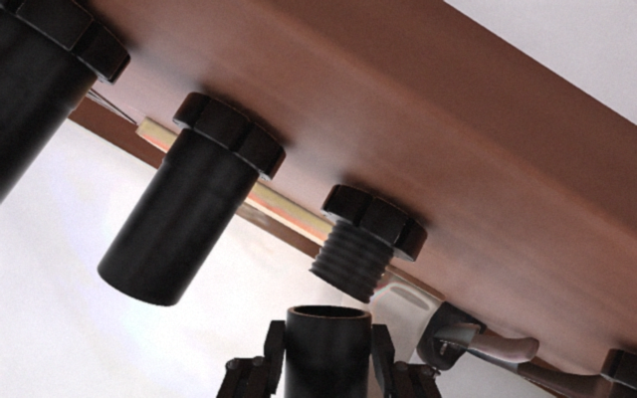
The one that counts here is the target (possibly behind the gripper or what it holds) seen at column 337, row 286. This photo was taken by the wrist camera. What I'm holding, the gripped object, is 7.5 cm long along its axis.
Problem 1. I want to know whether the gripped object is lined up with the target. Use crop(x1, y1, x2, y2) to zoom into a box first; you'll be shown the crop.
crop(210, 188, 420, 398)
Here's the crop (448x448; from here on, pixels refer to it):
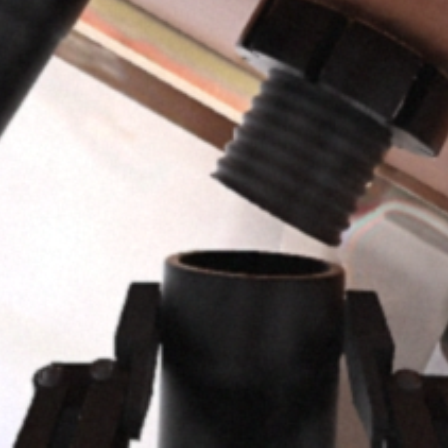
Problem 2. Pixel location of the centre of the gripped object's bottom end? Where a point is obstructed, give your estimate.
(254, 262)
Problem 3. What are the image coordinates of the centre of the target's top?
(272, 210)
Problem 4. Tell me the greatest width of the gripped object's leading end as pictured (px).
182 px
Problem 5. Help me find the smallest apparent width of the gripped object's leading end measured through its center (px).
28 px
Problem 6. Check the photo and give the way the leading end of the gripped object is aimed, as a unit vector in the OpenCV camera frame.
[0.05, -0.98, 0.17]
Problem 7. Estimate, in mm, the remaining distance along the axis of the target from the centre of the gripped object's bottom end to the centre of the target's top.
13 mm
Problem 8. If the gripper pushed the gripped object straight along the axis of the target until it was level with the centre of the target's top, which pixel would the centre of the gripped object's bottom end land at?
(279, 215)
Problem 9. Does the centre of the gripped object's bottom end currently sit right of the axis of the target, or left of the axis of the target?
right
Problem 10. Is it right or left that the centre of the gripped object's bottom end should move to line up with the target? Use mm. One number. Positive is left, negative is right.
2
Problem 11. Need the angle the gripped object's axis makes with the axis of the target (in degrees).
26.6°
